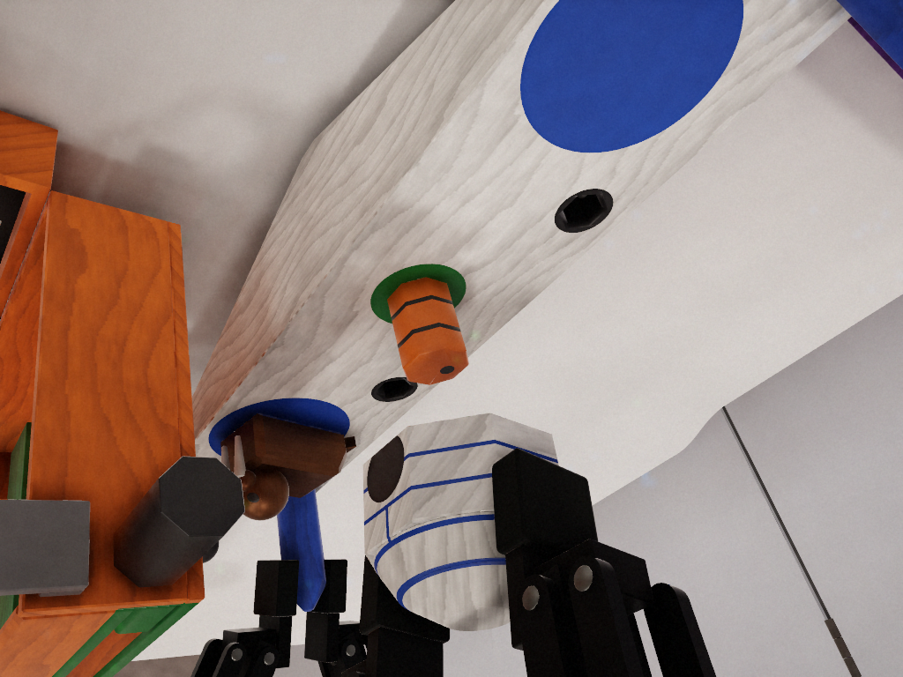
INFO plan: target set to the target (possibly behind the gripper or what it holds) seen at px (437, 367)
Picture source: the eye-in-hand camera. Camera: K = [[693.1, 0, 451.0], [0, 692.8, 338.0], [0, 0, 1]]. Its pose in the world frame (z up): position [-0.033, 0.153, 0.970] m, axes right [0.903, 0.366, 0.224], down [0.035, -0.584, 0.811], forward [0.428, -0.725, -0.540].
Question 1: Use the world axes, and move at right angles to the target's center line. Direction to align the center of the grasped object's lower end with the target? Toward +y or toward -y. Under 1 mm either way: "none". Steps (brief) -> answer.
Move to the right ≈ 0.2 mm, along [0.88, 0.48, 0.00]
Move further from the camera ≈ 2.2 mm, along [0.48, -0.88, 0.00]
y: 0.2 × 0.48 + 2.2 × -0.88 = -1.8 mm
=> -y
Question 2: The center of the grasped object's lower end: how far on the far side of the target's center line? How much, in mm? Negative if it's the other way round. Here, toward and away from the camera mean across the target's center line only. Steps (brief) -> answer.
Leading end at [461, 467], target at [437, 367]
Gap along the axis ≈ 25.9 mm
Pushed straight on, it lands at [435, 363]
Its miss has a component of 5.0 px nearer to the camera
Scale that way ≈ 2.24 px/mm
Offset = 5.0 / 2.24 = 2.2 mm
=> -2.2
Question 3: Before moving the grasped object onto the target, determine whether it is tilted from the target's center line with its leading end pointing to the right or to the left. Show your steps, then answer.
Leading end at [461, 467]
30 mm back along its center line: [479, 614]
If it were straight, that would be at [499, 615]
The difference has a component of 18.9 px to the left
At about 5.51 px/mm, that's 18.9 / 5.51 = 3.4 mm
Its rear end leans asin(3.4 / 30) = 7° that way, so its leading end points to the right
=> right
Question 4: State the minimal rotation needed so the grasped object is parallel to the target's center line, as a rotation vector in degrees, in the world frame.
[3, 9, 0]
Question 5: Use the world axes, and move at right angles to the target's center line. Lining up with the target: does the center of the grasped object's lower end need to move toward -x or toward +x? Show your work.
Move to the right ≈ 0.2 mm, along [0.88, 0.48, 0.00]
Move further from the camera ≈ 2.2 mm, along [0.48, -0.88, 0.00]
x: 0.2 × 0.88 + 2.2 × 0.48 = 1.2 mm
=> +x
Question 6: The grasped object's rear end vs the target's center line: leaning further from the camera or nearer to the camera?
nearer
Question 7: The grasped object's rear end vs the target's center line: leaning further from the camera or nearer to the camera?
nearer
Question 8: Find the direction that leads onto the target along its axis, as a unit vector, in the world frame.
[0.00, 0.00, -1.00]
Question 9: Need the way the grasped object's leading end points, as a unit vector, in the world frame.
[0.16, -0.05, -0.99]
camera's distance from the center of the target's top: 16.0 cm
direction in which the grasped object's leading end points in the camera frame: [-0.10, -0.77, 0.63]
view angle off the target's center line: 59°
